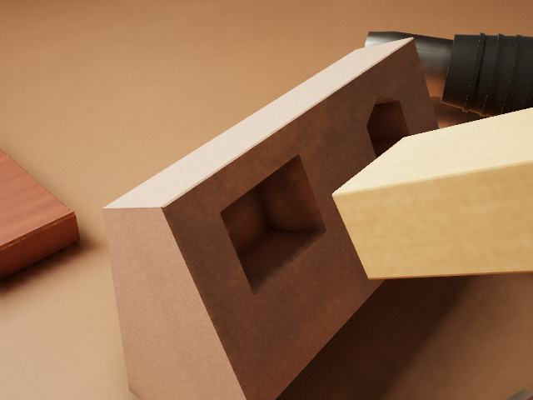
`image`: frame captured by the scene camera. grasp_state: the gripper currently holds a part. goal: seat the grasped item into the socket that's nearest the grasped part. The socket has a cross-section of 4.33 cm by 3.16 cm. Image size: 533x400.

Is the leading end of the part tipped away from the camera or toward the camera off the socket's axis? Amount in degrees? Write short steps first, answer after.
If it were straight, the part would be seen about 56° from end-on
It's seen about 52° from end-on
Its back end leans 56 - 52 = 4° toward the camera, so its leading end points away from the camera
Answer: away, 4 deg
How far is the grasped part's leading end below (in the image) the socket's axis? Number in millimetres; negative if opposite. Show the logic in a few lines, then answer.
Leading end at (386, 205), socket at (277, 222)
Gap along the axis ≈ 48.1 mm
Pushed straight in, it lands at (266, 207)
Its miss has a component of 14.6 px up in the image
Scale that way ≈ 2.95 px/mm
Offset = 14.6 / 2.95 = 4.9 mm
Answer: -4.9
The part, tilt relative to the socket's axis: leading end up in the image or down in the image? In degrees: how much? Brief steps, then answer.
Leading end at (386, 205)
30 mm back along its center line: (479, 192)
If it were straight, that would be at (484, 203)
The difference has a component of 11.5 px up in the image
At about 3.9 px/mm, that's 11.5 / 3.9 = 2.9 mm
Its back end leans asin(2.9 / 30) = 6° that way, so its leading end points down in the image
Answer: down, 6 deg
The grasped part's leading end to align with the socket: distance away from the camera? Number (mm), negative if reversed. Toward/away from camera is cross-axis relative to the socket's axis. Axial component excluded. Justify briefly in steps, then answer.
Leading end at (386, 205), socket at (277, 222)
Gap along the axis ≈ 48.1 mm
Pushed straight in, it lands at (266, 207)
Its miss has a component of 10.8 px toward the camera
Scale that way ≈ 2.04 px/mm
Offset = 10.8 / 2.04 = 5.3 mm
Answer: 5.3
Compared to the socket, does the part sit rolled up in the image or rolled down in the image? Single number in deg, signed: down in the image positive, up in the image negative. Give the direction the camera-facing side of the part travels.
-1
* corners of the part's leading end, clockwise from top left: (330, 194), (402, 137), (434, 215), (368, 280)
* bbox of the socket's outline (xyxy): [219, 153, 326, 296]
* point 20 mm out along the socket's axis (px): (322, 222)
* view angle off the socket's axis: 47 deg
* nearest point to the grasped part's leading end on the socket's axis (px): (396, 222)
